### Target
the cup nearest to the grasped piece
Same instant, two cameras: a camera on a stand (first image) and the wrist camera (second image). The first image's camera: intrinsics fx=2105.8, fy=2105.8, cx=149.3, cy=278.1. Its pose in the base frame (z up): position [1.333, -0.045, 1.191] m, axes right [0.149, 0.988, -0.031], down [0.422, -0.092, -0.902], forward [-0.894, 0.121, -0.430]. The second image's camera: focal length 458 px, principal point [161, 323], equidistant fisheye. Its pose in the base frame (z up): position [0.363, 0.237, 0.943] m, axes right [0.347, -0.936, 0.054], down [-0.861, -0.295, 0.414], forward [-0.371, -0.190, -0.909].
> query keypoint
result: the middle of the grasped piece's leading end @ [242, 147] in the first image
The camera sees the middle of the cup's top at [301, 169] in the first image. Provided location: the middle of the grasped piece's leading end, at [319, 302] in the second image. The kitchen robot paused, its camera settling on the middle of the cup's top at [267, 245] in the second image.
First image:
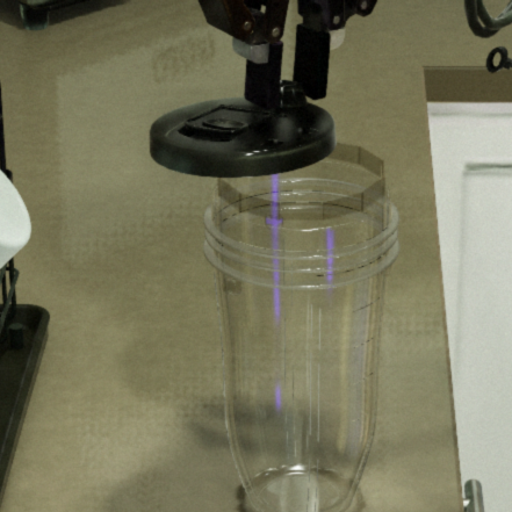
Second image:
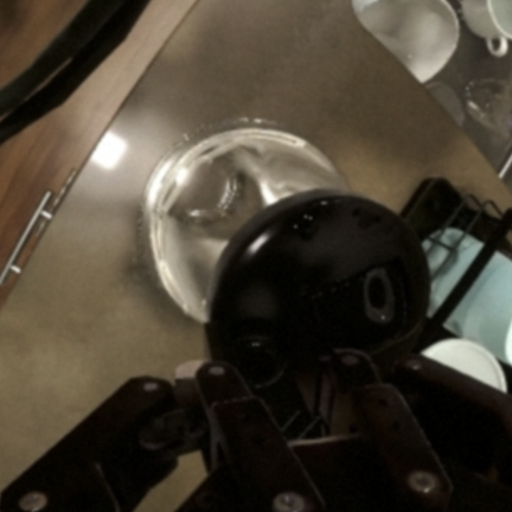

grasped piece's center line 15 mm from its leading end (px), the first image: [241, 120]
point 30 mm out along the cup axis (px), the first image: [301, 115]
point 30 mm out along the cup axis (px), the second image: [290, 267]
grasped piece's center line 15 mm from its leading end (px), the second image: [332, 319]
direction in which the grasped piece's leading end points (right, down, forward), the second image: [-0.05, -0.48, 0.88]
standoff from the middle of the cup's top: 9.9 mm
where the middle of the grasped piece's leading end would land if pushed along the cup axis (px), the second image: [311, 294]
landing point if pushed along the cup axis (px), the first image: [243, 164]
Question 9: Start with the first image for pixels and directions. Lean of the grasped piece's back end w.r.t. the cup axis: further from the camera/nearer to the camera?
further
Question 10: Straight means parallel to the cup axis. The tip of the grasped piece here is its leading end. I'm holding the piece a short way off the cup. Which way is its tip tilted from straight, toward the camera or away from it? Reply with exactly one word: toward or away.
toward
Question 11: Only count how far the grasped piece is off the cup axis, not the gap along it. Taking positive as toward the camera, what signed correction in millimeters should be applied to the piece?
+6.9 mm
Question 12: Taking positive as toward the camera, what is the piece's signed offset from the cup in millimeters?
-6.9 mm
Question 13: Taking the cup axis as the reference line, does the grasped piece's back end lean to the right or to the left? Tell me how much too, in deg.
2° left
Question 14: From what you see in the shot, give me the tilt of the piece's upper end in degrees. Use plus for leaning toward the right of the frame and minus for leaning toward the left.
-2°
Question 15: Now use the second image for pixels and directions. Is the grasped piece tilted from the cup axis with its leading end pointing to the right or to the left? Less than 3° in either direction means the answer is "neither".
neither
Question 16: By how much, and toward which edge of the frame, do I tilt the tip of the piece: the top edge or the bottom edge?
4° toward the bottom edge
